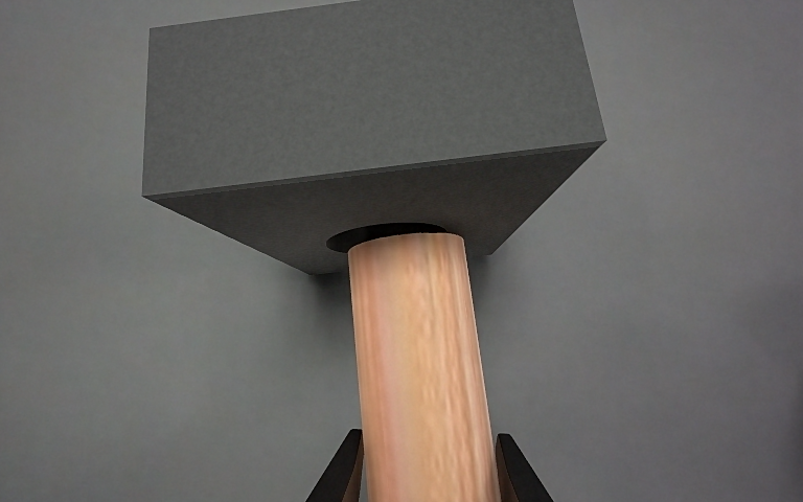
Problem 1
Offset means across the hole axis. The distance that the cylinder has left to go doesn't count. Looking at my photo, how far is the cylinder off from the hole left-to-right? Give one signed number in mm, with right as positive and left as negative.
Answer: +7 mm
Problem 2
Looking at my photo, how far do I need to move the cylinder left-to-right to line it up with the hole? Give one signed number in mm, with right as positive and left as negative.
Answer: -7 mm
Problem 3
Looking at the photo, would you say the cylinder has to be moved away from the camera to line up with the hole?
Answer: No
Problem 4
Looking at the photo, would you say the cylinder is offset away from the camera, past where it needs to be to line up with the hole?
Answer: Yes
